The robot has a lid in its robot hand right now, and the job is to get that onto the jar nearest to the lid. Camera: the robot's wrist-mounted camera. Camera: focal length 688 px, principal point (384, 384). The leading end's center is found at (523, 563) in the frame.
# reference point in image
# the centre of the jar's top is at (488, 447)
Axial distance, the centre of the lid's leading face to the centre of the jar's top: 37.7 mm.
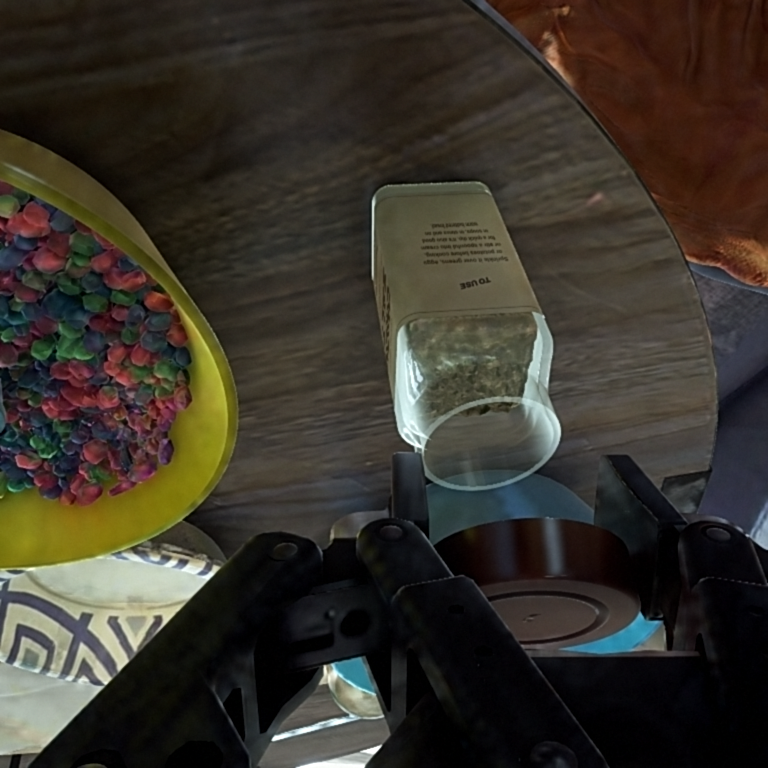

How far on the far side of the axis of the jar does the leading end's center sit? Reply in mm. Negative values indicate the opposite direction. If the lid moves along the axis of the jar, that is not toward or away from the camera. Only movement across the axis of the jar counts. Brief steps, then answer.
Leading end at (523, 563), jar at (488, 447)
Gap along the axis ≈ 37.7 mm
Pushed straight on, it lands at (486, 432)
Its miss has a component of 14.5 px closer to the camera
Scale that way ≈ 2.38 px/mm
Offset = 14.5 / 2.38 = 6.1 mm
Answer: -6.1
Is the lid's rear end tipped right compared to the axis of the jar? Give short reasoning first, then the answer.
Leading end at (523, 563)
10 mm back along its center line: (528, 608)
If it were straight, that would be at (535, 606)
The difference has a component of 7.1 px left
At about 4.82 px/mm, that's 7.1 / 4.82 = 1.5 mm
Its rear end leans asin(1.5 / 10) = 9° that way, so its leading end points right
Answer: no
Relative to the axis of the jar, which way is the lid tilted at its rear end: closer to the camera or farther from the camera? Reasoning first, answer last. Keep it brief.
If it were straight, the lid would be seen about 62° from end-on
It's seen about 67° from end-on
Its rear end leans 67 - 62 = 5° farther from the camera, so its leading end points closer to the camera
Answer: farther
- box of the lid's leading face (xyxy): [421, 516, 628, 600]
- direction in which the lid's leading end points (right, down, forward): [0.01, -0.79, 0.62]
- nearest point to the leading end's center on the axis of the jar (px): (525, 576)
